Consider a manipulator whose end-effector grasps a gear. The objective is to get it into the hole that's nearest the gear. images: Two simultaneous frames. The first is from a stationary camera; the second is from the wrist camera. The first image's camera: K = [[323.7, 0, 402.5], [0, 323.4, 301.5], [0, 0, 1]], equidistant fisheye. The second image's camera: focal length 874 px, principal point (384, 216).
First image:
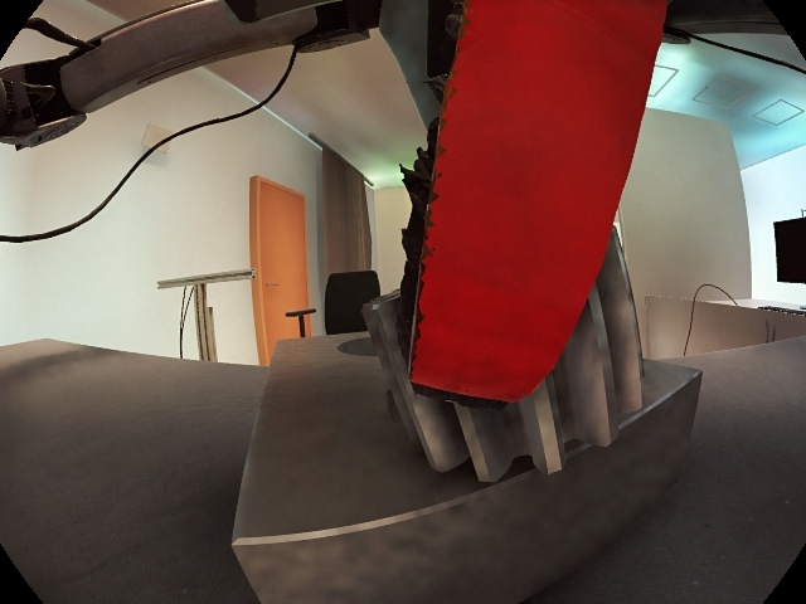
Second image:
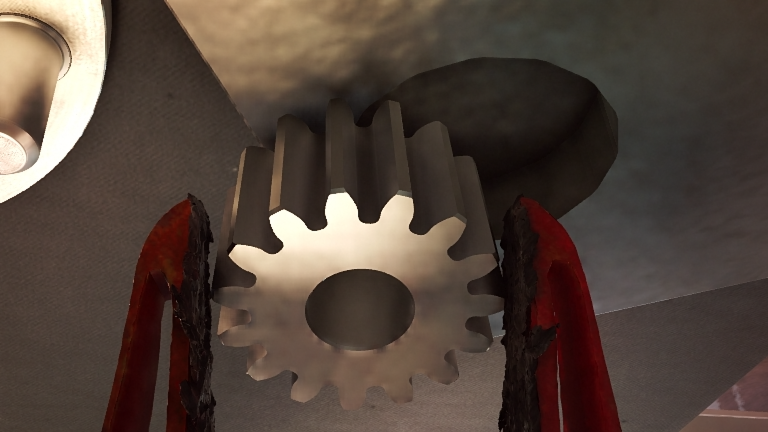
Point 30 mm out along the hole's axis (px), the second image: (506, 314)
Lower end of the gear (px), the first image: (526, 400)
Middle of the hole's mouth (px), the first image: (479, 394)
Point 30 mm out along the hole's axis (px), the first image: (476, 267)
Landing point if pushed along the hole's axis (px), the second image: (354, 180)
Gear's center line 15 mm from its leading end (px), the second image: (358, 265)
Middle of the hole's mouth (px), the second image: (479, 161)
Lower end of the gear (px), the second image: (355, 208)
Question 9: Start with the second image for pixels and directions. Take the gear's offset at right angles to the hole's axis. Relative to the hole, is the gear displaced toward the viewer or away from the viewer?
Away from the viewer
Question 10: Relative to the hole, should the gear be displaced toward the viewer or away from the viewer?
Toward the viewer
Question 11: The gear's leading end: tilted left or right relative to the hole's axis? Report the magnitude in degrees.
1° left
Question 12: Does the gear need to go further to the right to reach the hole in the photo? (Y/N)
Y
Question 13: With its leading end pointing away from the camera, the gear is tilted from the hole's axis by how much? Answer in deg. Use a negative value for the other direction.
16
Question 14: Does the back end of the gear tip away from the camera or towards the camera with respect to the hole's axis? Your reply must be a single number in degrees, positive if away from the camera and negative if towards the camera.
-16
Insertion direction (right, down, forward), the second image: [-0.07, -0.79, 0.61]
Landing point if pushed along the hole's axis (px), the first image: (524, 431)
